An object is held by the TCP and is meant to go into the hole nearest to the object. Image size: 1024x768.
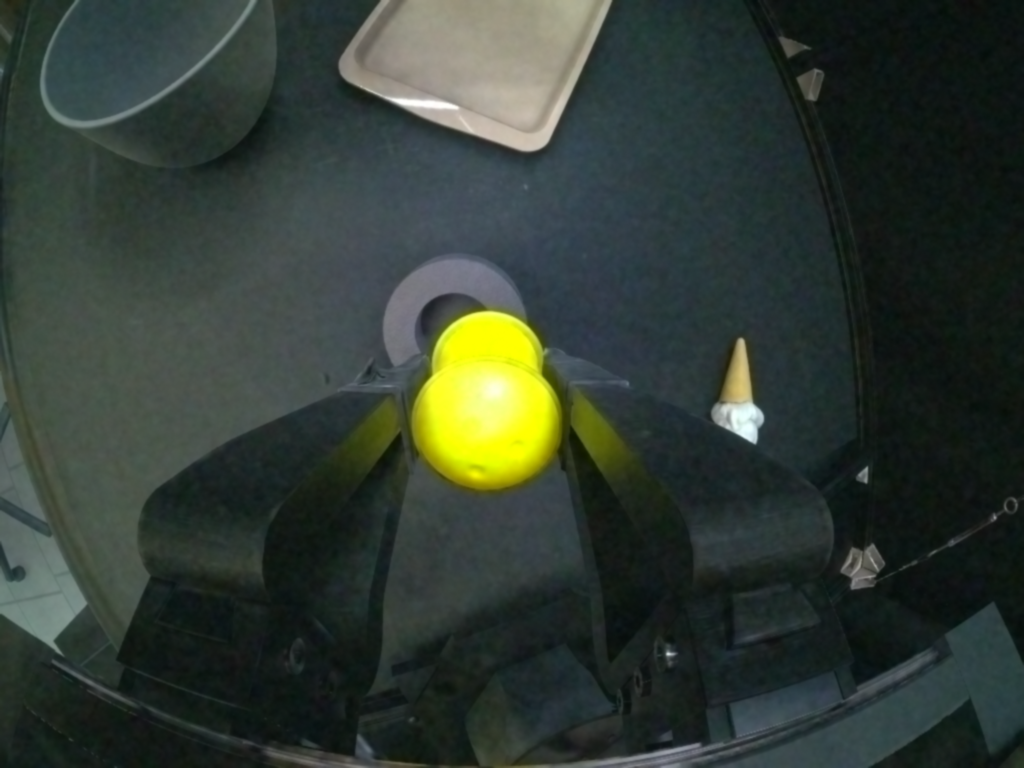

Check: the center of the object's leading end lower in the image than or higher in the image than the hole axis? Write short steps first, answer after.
Leading end at (488, 366), hole at (454, 332)
Gap along the axis ≈ 65.9 mm
Pushed straight in, it lands at (488, 315)
Its miss has a component of 16.5 px up in the image
Scale that way ≈ 2.17 px/mm
Offset = 16.5 / 2.17 = 7.6 mm
So: higher
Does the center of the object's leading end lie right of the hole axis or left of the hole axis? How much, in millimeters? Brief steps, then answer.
Leading end at (488, 366), hole at (454, 332)
Gap along the axis ≈ 65.9 mm
Pushed straight in, it lands at (488, 315)
Its miss has a component of 34.8 px right
Scale that way ≈ 2.24 px/mm
Offset = 34.8 / 2.24 = 15.5 mm
So: right, 15.5 mm
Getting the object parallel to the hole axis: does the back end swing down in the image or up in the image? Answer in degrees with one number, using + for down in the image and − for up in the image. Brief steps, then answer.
Leading end at (488, 366)
30 mm back along its center line: (487, 407)
If it were straight, that would be at (488, 408)
The difference has a component of 1.1 px up in the image
At about 3.78 px/mm, that's 1.1 / 3.78 = 0.3 mm
Its back end leans asin(0.3 / 30) = 1° that way, so its leading end points down in the image
So: 1
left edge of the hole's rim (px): (414, 333)
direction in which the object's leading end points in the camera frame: [-0.04, -0.37, 0.93]
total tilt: 1 degree
